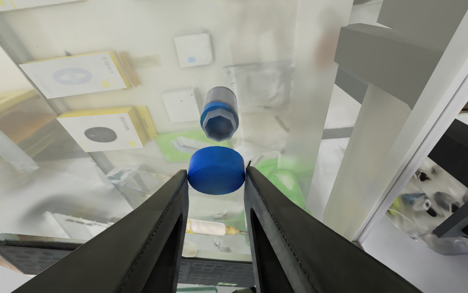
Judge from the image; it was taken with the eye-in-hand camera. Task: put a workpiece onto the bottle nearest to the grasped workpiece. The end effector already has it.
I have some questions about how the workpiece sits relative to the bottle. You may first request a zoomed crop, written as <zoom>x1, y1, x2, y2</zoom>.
<zoom>150, 80, 270, 200</zoom>
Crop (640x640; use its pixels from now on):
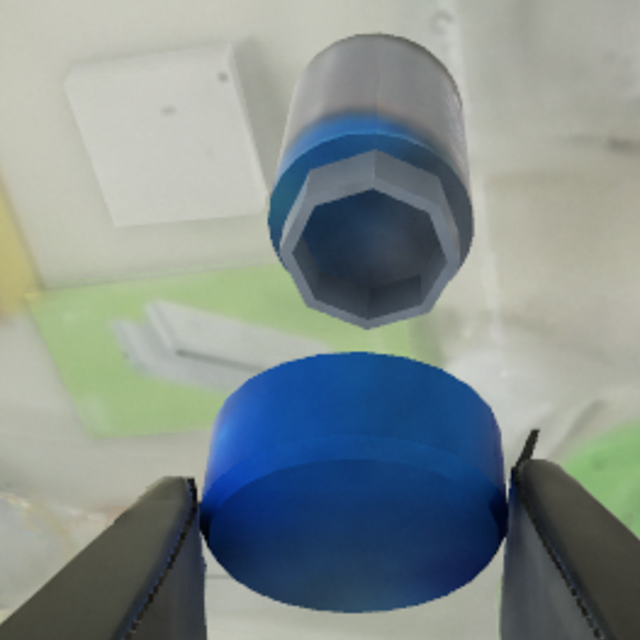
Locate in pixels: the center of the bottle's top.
(369, 257)
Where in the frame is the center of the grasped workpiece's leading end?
(357, 448)
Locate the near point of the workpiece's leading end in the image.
(363, 351)
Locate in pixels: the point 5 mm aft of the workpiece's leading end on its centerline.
(356, 495)
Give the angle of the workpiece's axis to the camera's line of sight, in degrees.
53 degrees
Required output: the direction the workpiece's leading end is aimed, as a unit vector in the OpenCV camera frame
[-0.04, -0.74, 0.67]
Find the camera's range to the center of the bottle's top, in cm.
11.4 cm
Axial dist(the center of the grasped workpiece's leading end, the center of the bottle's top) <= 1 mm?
no
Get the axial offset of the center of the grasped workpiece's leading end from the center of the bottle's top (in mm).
31.5 mm
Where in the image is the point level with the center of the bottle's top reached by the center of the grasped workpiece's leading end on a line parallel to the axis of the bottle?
(368, 256)
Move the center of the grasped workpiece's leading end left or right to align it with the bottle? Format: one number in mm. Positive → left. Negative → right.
-0.1
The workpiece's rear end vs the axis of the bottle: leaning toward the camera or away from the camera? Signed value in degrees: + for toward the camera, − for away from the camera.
-9
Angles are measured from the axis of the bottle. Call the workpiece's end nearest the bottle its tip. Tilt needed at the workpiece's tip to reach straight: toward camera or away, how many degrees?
Away, 9°
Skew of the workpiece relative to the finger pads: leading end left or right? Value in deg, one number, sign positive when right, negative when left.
0
